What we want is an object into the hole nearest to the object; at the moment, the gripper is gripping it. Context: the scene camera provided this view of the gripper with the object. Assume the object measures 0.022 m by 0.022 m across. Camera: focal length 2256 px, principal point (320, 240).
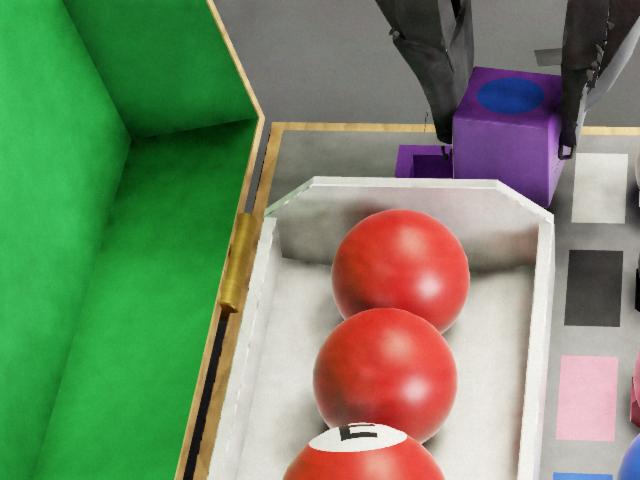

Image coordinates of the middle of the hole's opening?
(461, 190)

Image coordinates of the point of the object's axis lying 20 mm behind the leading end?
(510, 103)

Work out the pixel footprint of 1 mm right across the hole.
4.3

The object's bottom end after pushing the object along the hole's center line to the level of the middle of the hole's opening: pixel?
(511, 196)

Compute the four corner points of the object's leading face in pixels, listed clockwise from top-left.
(475, 144), (567, 155), (548, 209), (452, 198)

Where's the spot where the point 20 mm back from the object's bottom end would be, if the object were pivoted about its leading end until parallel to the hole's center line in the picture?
(508, 109)

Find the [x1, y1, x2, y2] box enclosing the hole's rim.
[400, 153, 520, 229]

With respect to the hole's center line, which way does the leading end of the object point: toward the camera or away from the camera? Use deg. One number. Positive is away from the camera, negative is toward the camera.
-6

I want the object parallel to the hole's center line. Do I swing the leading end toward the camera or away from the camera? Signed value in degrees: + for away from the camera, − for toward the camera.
6

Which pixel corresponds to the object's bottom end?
(511, 176)

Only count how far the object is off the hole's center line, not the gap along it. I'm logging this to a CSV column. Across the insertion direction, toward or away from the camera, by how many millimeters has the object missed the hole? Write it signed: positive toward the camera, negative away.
3

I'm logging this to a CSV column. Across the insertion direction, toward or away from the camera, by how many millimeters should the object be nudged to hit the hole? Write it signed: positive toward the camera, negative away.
-3

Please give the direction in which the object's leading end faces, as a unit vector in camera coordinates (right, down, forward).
[0.05, 0.80, 0.59]

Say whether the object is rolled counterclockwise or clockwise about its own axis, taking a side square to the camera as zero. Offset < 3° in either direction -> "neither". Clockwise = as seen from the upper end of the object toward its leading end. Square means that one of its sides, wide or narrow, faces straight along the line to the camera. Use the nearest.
Clockwise

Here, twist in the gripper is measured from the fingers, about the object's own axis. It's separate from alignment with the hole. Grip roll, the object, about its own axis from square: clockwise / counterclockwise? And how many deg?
0°

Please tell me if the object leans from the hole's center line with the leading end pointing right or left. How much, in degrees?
Left, 2°

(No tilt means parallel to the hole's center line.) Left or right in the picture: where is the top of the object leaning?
Right

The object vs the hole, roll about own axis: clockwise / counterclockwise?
Clockwise

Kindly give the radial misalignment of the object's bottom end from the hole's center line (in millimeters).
12 mm

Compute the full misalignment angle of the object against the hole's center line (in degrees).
7°
